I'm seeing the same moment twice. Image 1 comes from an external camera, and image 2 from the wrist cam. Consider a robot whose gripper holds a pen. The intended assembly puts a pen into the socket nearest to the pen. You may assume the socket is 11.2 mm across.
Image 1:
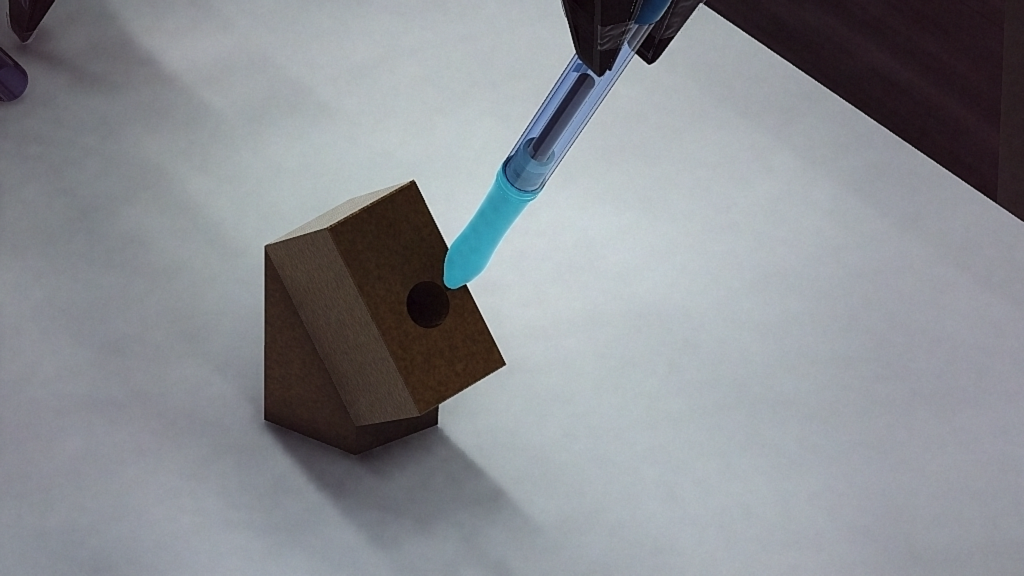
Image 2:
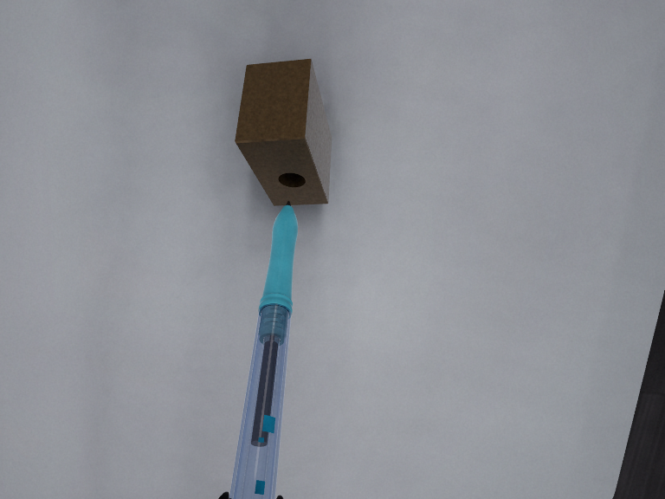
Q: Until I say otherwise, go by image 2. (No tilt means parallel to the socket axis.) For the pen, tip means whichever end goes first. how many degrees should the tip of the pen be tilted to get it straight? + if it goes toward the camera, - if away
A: +23°
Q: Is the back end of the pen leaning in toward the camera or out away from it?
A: toward
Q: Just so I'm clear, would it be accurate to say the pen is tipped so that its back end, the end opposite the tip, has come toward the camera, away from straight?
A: Yes
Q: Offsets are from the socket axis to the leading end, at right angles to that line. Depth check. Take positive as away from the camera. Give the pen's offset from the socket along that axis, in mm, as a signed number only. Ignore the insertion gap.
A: -2
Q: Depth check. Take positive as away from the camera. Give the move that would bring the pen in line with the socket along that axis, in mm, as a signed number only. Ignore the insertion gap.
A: +2
